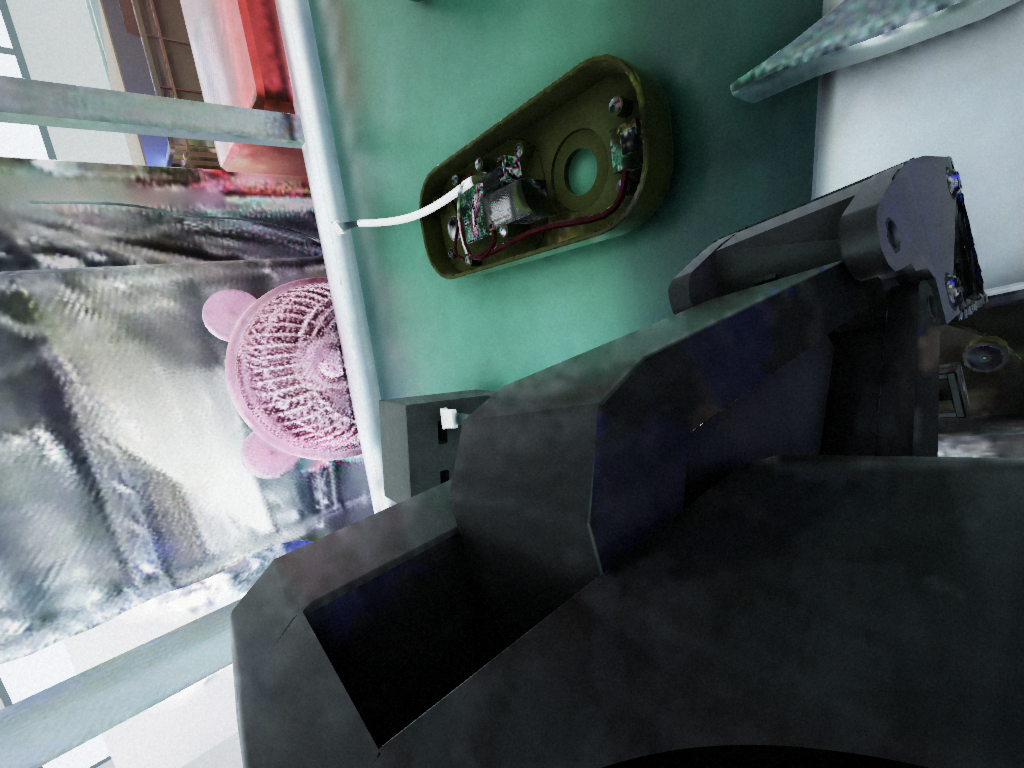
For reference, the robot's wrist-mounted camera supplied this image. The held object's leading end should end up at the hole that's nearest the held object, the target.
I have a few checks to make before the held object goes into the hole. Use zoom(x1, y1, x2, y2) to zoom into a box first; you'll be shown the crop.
zoom(390, 360, 490, 460)
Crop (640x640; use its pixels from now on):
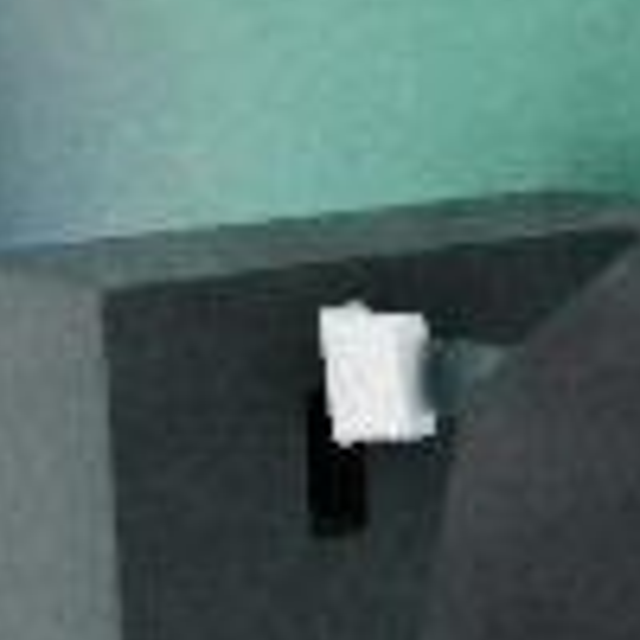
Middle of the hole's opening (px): x=336, y=461
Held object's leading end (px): x=340, y=375
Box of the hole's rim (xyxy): [303, 380, 369, 542]
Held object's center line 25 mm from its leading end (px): x=475, y=356
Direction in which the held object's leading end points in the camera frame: [-0.62, 0.13, 0.78]
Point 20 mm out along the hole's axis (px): x=443, y=488
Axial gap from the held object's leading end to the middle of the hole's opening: 7.3 mm
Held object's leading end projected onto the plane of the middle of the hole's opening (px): x=303, y=367
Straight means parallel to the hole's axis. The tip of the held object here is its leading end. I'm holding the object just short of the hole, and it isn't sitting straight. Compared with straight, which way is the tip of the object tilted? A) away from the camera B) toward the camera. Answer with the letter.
A
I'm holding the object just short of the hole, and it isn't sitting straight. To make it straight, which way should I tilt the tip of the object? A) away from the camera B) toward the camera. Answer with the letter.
B
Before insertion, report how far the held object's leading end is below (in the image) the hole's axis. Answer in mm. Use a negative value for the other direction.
-8.4
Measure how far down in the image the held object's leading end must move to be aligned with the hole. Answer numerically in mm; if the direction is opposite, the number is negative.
8.4
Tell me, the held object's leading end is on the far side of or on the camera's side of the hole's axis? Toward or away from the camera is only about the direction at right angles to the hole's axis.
Camera's side
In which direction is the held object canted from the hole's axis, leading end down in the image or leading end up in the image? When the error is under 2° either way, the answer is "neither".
Down
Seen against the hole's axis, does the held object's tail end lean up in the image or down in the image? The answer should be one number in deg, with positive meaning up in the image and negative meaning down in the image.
10
